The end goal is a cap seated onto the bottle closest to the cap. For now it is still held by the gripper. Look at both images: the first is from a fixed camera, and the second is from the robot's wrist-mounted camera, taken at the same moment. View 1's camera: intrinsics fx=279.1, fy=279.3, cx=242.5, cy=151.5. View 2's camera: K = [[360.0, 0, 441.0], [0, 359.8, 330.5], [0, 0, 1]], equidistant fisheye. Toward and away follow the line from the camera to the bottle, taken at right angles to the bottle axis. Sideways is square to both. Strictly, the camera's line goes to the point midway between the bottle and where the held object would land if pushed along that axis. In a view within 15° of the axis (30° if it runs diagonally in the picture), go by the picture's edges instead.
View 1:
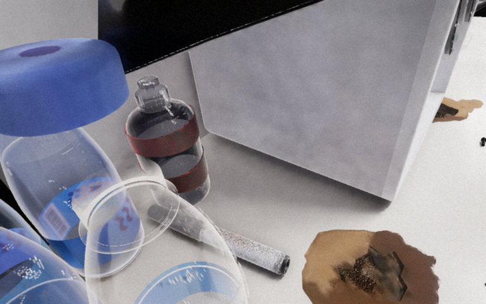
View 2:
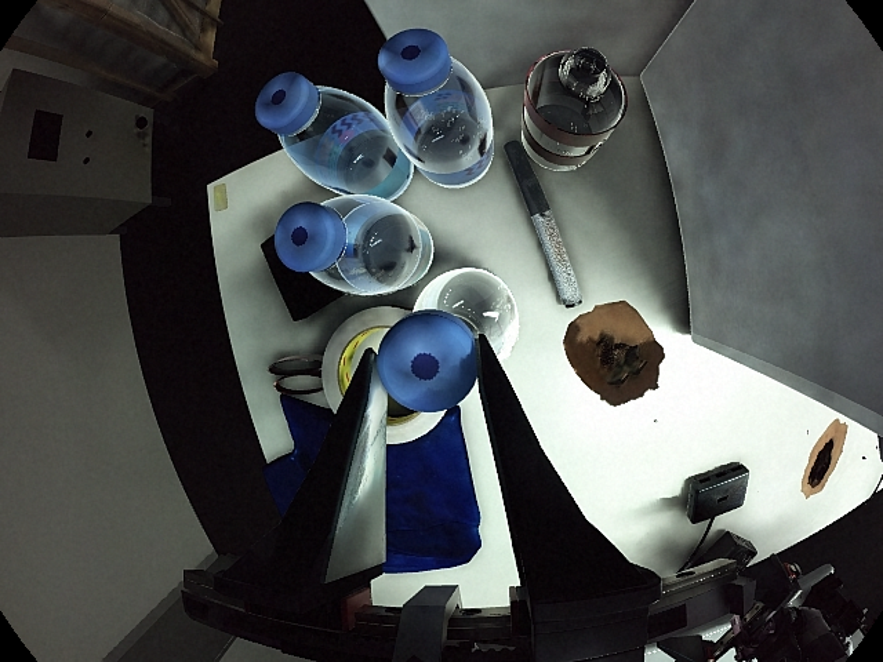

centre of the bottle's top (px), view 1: (130, 208)
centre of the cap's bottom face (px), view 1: (65, 104)
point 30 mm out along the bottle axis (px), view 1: (91, 133)
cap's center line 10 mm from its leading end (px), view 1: (47, 65)
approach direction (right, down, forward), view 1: [0.10, 0.79, 0.60]
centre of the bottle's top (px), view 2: (452, 342)
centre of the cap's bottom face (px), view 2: (431, 355)
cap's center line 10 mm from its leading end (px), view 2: (426, 364)
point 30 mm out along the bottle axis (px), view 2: (441, 359)
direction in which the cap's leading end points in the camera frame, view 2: [0.10, -0.20, 0.97]
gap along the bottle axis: 38.5 mm
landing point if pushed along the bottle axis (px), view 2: (447, 335)
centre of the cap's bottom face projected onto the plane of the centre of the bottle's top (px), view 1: (120, 206)
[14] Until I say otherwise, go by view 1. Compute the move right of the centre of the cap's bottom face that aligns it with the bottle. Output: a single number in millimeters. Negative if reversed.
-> 2.4
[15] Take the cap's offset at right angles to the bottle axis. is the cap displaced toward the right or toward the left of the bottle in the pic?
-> toward the left
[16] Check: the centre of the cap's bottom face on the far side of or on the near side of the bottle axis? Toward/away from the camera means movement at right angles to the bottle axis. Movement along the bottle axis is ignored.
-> far side
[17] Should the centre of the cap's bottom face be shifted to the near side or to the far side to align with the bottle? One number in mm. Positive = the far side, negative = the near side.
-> -3.0
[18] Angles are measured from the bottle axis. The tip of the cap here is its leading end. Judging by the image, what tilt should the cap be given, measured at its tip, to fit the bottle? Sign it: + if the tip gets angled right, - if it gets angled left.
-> 4°
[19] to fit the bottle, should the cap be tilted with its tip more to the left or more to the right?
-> right
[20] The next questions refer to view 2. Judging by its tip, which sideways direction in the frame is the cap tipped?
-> Left
